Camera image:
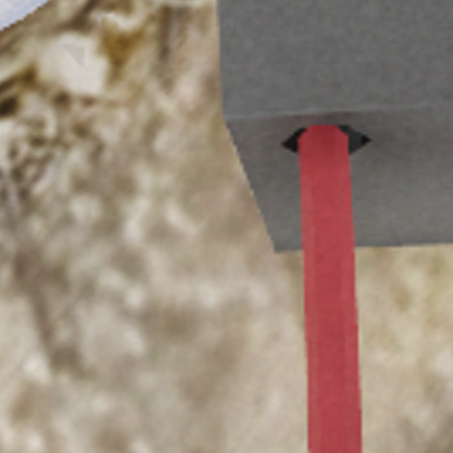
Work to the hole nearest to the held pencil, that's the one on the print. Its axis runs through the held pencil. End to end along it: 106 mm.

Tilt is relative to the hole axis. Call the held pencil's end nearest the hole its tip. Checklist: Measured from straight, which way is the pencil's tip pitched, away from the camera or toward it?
The tip is pitched 11° away from the camera.

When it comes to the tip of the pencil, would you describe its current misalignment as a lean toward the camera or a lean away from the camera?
Away

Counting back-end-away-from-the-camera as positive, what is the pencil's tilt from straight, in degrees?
-11 degrees

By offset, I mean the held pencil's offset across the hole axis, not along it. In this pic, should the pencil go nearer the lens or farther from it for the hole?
Farther

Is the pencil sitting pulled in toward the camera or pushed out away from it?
Pulled in toward the camera, 3.3 mm.

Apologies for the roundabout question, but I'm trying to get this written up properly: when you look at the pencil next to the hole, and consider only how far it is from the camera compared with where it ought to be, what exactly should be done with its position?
Move it farther from the camera
